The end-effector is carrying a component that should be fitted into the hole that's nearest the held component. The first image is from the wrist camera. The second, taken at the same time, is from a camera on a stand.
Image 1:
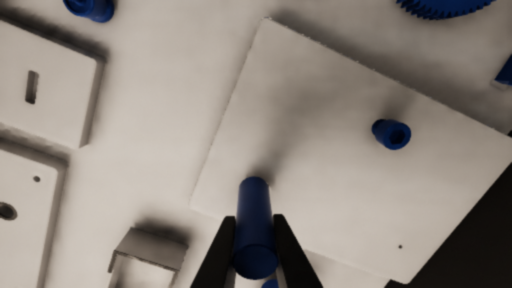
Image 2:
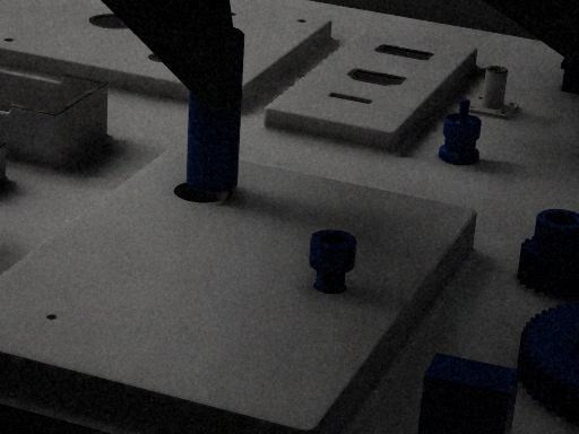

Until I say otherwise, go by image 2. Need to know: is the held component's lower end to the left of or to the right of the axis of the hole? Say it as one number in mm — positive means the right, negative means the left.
3
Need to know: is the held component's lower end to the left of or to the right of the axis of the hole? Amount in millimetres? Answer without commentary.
Right, 3 mm
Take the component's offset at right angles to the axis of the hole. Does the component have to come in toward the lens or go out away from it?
in
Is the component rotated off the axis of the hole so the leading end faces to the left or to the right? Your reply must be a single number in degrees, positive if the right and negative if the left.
1
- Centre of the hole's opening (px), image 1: (255, 191)
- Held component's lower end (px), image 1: (253, 189)
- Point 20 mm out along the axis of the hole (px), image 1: (255, 213)
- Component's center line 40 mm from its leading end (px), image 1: (255, 244)
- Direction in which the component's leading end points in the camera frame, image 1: [-0.02, -0.34, 0.94]
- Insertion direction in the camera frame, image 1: [-0.01, -0.33, 0.94]
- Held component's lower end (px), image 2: (211, 183)
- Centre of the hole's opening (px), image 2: (201, 191)
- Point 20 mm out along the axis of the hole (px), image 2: (204, 131)
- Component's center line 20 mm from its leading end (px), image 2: (214, 123)
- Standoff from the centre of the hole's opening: 3 mm
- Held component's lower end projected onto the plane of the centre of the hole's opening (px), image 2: (211, 191)
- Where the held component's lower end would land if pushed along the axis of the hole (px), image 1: (253, 186)
